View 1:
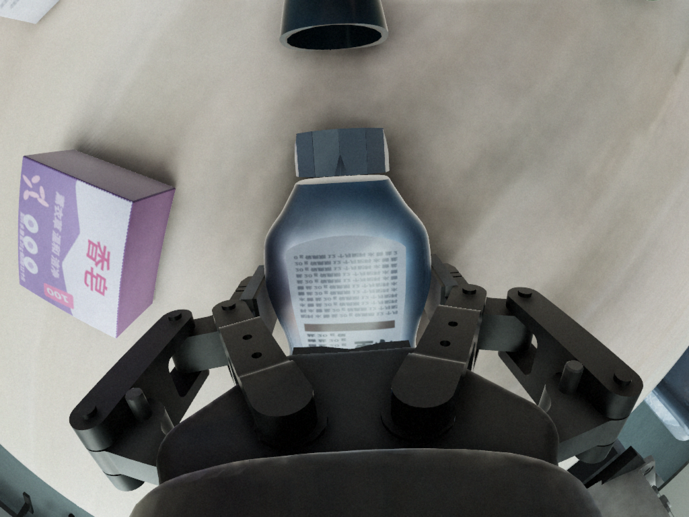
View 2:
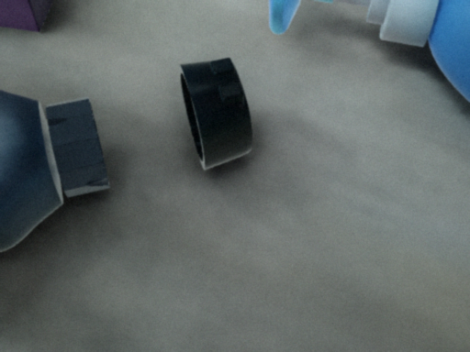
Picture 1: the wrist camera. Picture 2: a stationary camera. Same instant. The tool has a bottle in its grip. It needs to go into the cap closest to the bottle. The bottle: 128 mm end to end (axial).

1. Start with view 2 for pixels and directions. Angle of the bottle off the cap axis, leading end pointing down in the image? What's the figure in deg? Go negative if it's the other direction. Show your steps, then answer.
Leading end at (99, 142)
30 mm back along its center line: (18, 158)
If it were straight, that would be at (19, 160)
The difference has a component of 2.5 px up in the image
At about 2.72 px/mm, that's 2.5 / 2.72 = 0.9 mm
Its rear end leans asin(0.9 / 30) = 2° that way, so its leading end points down in the image
Final answer: 2
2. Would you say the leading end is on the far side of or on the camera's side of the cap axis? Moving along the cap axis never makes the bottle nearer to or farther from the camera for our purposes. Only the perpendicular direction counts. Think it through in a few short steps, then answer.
View 2: leading end at (99, 142), cap at (191, 117)
View 1: leading end at (339, 131), cap at (334, 38)
Let g be the gap along the axis, d the offset away from view 2's camera, and s the offset downward in view 2
s ≈ 1.2 mm
In view 2 it looks 35.8 mm out along the axis: 1.0 g + 0.08 d = 35.8
In view 1 it looks 0.1 mm across the axis (right is positive): -0.56 d + 0.83 s = 0.1
Solving: g = 35.7 mm, d = 1.6 mm
Final answer: far side
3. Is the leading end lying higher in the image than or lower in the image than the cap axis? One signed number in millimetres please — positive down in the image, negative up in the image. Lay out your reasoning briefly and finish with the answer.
Leading end at (99, 142), cap at (191, 117)
Gap along the axis ≈ 35.8 mm
Pushed straight in, it lands at (192, 120)
Its miss has a component of 3.1 px down in the image
Scale that way ≈ 2.62 px/mm
Offset = 3.1 / 2.62 = 1.2 mm
Final answer: 1.2
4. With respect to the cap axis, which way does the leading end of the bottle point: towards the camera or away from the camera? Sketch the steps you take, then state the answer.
Leading end at (99, 142)
30 mm back along its center line: (18, 158)
If it were straight, that would be at (19, 160)
The difference has a component of 0.7 px towards the camera
At about 0.5 px/mm, that's 0.7 / 0.5 = 1.4 mm
Its rear end leans asin(1.4 / 30) = 3° that way, so its leading end points away from the camera
Final answer: away
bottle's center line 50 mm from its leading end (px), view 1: (347, 258)
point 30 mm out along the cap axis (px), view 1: (338, 115)
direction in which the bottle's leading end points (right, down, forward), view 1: [-0.06, -0.95, -0.30]
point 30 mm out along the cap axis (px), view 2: (114, 135)
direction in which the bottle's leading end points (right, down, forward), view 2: [0.96, -0.21, 0.18]
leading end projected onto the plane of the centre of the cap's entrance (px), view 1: (334, 39)
